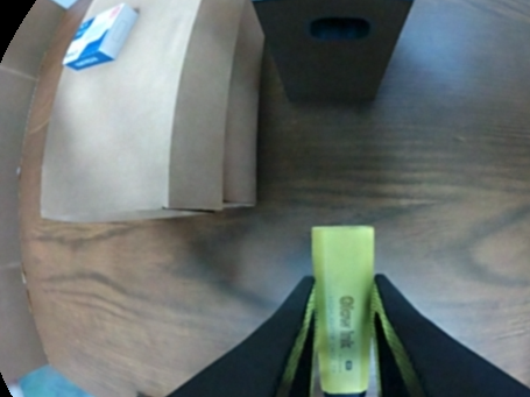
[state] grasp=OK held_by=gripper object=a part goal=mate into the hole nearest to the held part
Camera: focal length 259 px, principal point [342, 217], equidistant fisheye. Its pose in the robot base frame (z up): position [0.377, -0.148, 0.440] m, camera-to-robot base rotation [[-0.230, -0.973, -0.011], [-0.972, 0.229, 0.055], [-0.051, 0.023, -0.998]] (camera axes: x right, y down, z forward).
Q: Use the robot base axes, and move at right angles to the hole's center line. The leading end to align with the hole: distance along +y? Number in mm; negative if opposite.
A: -1
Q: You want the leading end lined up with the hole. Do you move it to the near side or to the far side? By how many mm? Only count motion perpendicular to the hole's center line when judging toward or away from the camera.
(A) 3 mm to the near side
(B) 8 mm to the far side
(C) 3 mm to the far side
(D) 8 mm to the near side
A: D
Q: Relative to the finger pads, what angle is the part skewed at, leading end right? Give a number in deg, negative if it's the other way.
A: -0.3
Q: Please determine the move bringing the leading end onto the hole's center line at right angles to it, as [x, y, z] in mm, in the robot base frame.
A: [-0.1, -0.7, 8.1]
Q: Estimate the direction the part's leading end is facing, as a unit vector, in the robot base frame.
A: [0.98, -0.22, 0.01]
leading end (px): [342, 227]
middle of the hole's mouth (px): [339, 28]
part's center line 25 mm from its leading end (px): [343, 288]
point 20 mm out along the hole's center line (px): [340, 64]
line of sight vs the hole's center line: 49.5°
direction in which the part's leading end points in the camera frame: [-0.01, -1.00, -0.04]
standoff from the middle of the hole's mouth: 86 mm
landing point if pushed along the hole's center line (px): [339, 39]
